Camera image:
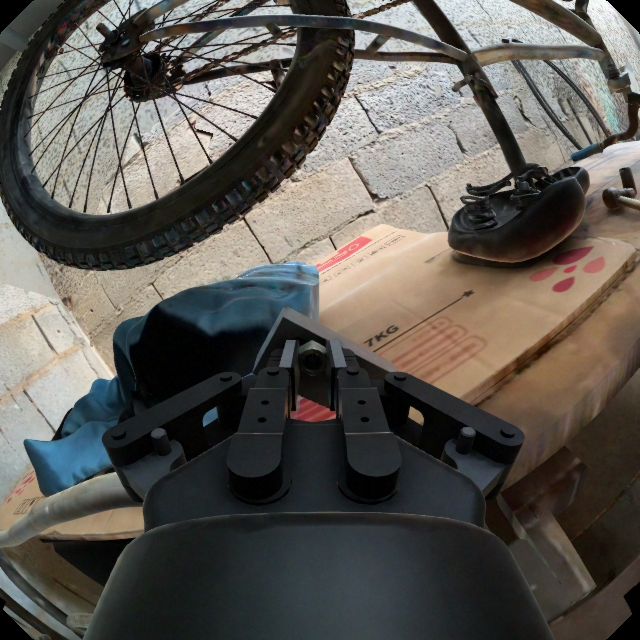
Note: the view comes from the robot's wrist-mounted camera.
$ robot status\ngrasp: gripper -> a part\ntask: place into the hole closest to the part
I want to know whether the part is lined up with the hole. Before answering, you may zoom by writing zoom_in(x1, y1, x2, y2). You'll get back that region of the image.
zoom_in(260, 280, 360, 380)
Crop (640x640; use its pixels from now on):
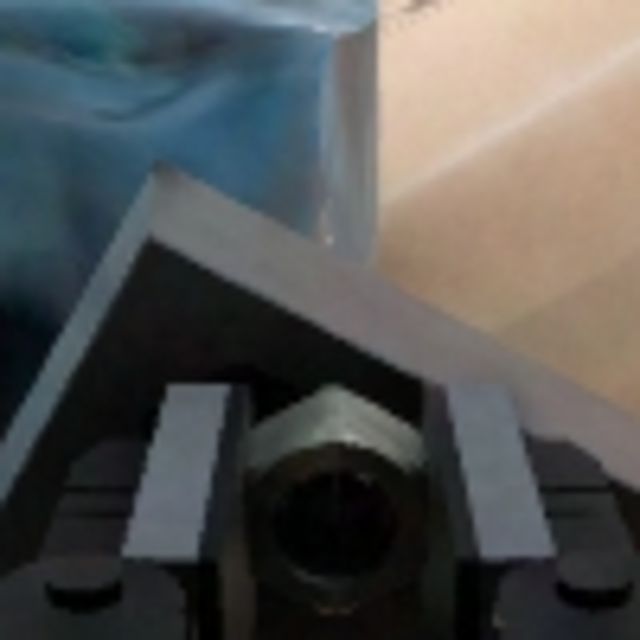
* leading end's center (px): (333, 475)
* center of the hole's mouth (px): (240, 467)
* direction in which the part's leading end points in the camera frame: [-0.03, -0.26, 0.96]
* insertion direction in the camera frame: [-0.09, -0.28, 0.96]
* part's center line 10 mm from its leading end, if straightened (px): (341, 523)
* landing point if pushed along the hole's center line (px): (331, 461)
